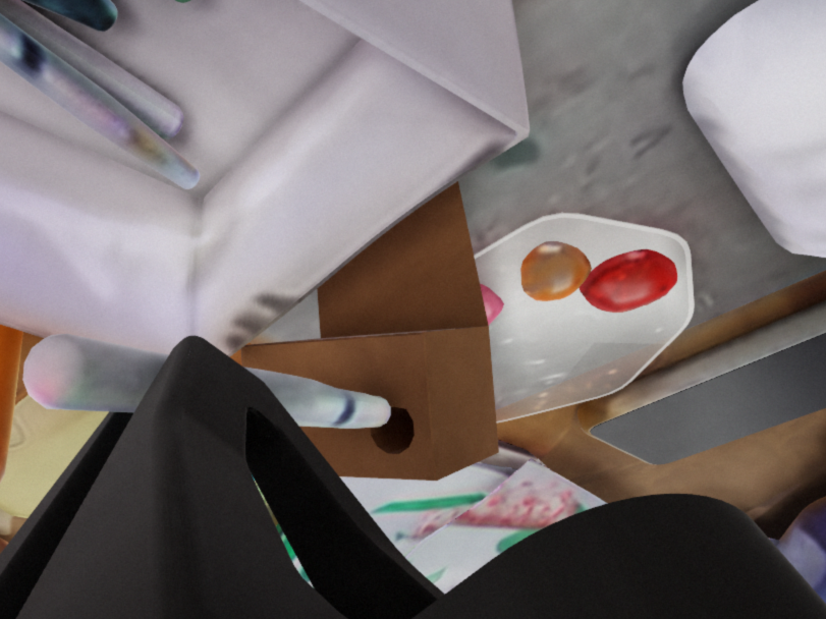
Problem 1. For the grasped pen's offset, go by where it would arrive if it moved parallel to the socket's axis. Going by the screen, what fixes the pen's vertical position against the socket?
Bring it lower

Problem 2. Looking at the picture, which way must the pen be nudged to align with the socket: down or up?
Down

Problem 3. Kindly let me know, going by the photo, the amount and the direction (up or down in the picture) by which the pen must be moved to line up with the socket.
Down, 4.1 mm

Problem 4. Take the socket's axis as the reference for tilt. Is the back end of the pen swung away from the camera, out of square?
No

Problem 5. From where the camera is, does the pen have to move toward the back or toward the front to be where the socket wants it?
front

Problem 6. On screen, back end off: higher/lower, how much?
Higher, 7°

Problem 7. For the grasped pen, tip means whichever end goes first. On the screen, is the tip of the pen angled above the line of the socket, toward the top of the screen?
No
